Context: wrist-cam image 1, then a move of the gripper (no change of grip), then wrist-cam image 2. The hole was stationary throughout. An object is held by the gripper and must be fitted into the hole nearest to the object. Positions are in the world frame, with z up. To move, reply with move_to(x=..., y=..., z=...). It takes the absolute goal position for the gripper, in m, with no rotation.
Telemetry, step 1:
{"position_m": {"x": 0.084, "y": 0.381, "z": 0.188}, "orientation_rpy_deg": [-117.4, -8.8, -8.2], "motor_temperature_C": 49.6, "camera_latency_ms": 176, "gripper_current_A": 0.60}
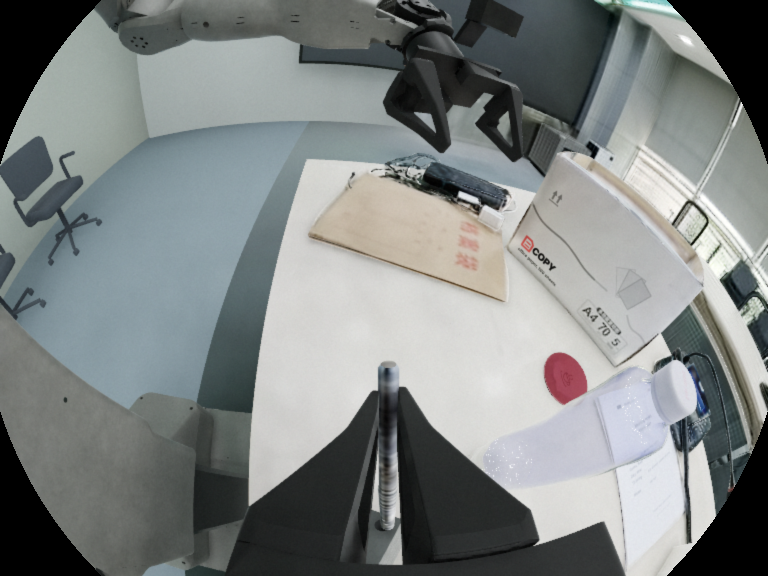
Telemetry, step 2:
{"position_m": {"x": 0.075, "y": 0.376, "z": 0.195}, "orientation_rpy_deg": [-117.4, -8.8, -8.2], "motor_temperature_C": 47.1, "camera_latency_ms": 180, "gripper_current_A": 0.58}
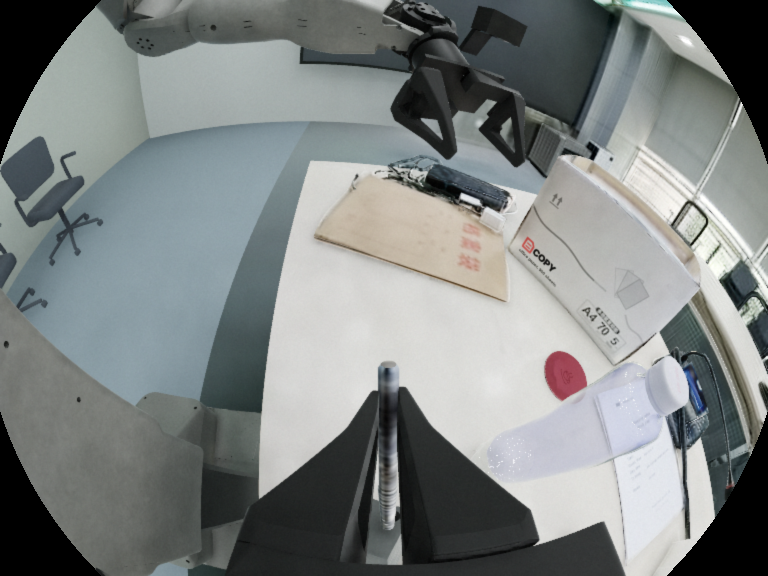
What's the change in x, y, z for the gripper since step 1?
{"x": -0.009, "y": -0.005, "z": 0.007}
